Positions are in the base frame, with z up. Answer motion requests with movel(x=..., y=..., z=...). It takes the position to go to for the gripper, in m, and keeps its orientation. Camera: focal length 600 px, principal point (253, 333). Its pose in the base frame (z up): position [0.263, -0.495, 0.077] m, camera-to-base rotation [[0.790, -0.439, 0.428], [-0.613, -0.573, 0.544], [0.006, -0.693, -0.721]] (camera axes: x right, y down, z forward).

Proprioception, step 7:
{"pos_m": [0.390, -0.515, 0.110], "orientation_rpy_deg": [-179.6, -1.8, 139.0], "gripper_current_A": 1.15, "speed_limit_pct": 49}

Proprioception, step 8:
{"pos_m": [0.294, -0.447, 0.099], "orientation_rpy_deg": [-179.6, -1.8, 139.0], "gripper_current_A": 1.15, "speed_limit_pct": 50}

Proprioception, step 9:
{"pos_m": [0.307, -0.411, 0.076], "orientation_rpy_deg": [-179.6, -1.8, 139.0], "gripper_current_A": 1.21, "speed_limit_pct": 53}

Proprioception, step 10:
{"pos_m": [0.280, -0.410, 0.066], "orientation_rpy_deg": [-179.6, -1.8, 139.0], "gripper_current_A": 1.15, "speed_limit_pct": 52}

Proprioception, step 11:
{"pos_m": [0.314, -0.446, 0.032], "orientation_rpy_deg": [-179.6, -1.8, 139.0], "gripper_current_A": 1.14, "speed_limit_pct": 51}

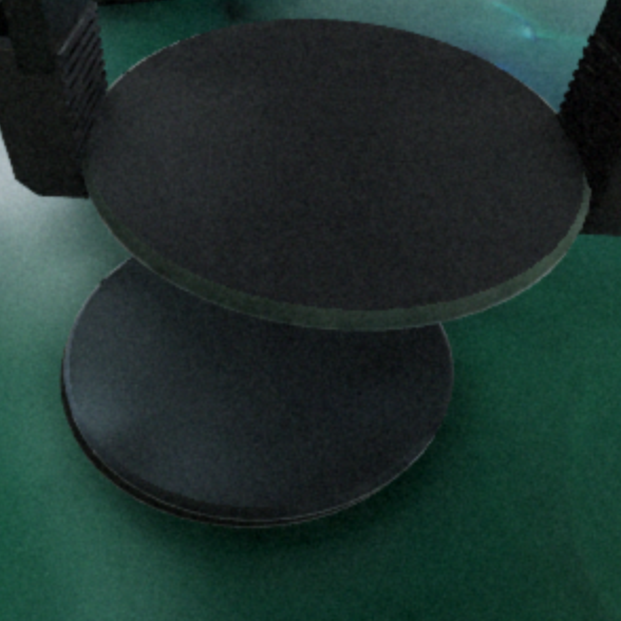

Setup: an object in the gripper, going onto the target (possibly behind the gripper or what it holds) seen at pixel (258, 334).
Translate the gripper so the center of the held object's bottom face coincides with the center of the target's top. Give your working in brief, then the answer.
Now at [0.314, -0.446, 0.032]
Move by [-0.010, 0.003, -0.032]
x: 0.314 - 0.010 = 0.304
y: -0.446 + 0.003 = -0.443
z: 0.032 - 0.032 = 0.000
Answer: movel(x=0.304, y=-0.443, z=0.000)
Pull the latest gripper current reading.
1.14 A
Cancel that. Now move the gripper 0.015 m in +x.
movel(x=0.329, y=-0.446, z=0.032)
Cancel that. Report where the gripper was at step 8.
[0.294, -0.447, 0.099]
